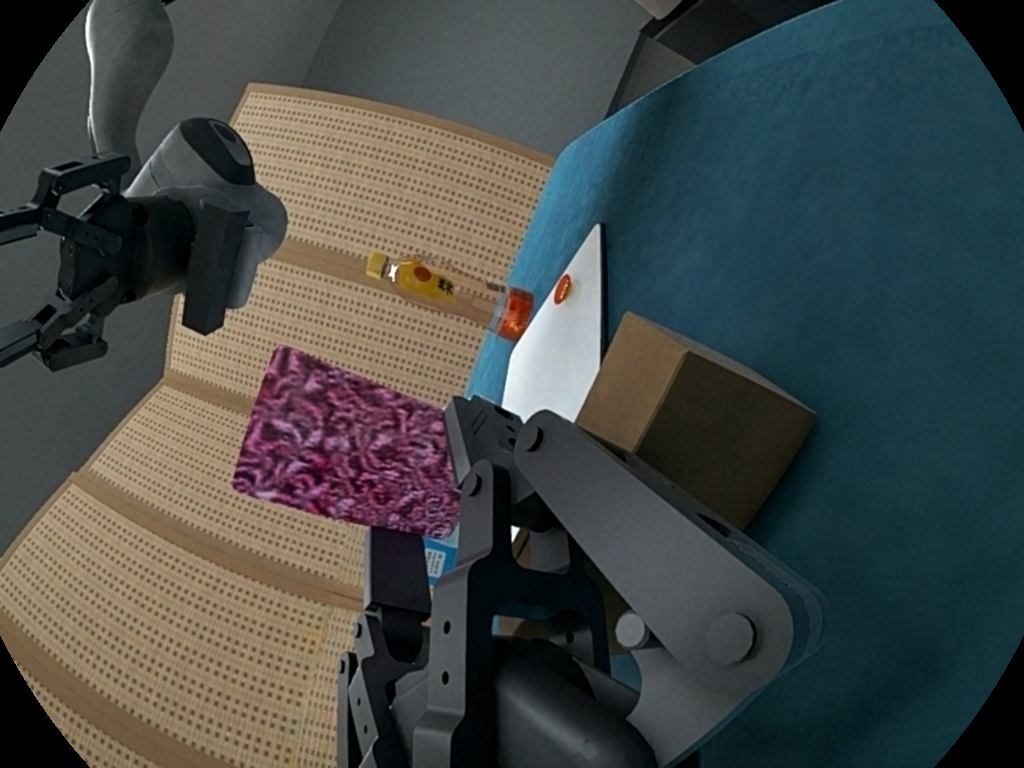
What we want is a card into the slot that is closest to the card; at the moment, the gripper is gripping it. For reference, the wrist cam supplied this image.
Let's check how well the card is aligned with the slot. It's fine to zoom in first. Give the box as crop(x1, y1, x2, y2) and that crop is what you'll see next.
crop(180, 168, 780, 768)
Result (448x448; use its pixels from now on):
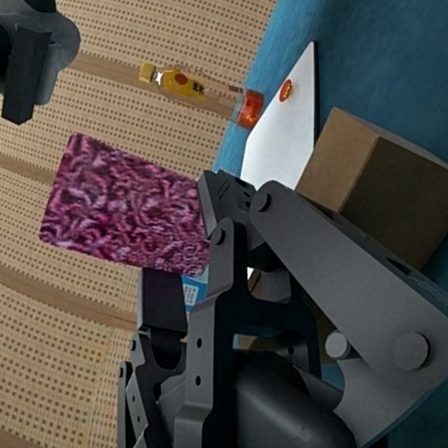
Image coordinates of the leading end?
[225, 242]
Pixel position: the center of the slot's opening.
[269, 257]
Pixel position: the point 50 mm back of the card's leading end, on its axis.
[133, 217]
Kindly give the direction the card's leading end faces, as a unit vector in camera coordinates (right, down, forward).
[0.75, 0.35, 0.57]
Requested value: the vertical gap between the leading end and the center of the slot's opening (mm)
14.0 mm
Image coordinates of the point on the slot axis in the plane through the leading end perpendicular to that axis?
[239, 250]
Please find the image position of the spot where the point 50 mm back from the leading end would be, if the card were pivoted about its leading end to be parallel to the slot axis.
[129, 215]
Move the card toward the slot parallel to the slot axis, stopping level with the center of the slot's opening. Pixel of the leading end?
[251, 248]
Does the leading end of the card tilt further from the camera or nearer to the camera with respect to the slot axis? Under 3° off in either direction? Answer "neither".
Further
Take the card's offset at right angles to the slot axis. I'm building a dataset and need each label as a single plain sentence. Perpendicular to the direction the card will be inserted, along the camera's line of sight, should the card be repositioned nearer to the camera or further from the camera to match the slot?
It should be repositioned nearer to the camera.
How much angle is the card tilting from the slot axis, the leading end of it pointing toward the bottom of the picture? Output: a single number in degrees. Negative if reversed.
-1
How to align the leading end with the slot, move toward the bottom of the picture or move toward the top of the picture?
Down
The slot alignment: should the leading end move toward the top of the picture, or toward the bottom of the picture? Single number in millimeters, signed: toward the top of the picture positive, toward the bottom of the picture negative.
-2.0
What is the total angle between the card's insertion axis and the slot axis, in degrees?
23°
